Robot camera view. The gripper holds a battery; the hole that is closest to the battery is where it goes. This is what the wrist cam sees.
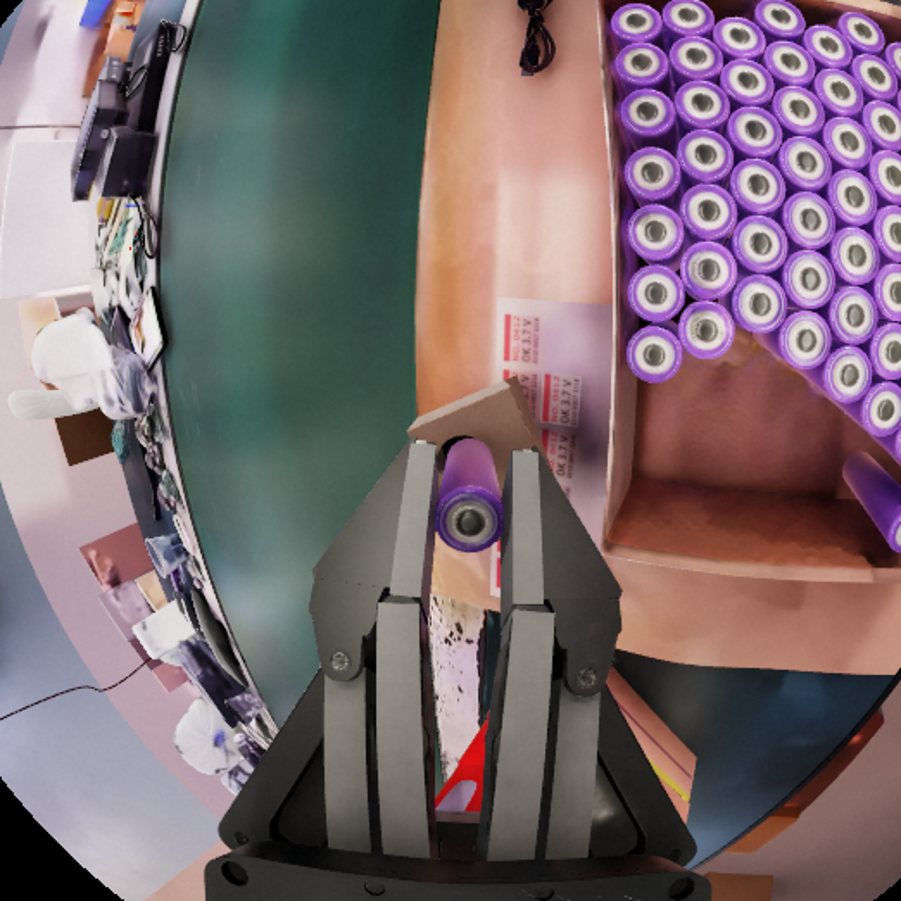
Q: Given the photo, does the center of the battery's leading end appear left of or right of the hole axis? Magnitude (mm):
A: 2.7 mm right
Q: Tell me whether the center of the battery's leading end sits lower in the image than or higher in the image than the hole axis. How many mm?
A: 2.1 mm higher
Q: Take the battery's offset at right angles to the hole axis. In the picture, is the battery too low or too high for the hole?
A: It's too high in the picture.
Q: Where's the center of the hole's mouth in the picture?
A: (463, 461)
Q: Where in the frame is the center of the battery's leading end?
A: (469, 460)
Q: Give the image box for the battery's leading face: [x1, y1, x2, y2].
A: [446, 437, 492, 481]
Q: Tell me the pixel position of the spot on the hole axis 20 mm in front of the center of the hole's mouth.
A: (462, 475)
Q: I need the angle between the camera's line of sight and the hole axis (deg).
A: 15
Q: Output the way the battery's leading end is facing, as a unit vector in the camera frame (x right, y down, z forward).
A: [-0.06, -0.11, 0.99]
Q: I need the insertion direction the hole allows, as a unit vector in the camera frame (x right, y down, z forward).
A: [-0.06, -0.12, 0.99]
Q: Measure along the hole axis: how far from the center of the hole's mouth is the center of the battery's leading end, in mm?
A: Can't tell exactly from nearly end-on: probably 0 to 9 mm. A look from the side would help.
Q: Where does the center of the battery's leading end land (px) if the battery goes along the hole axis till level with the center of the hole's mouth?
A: (469, 456)
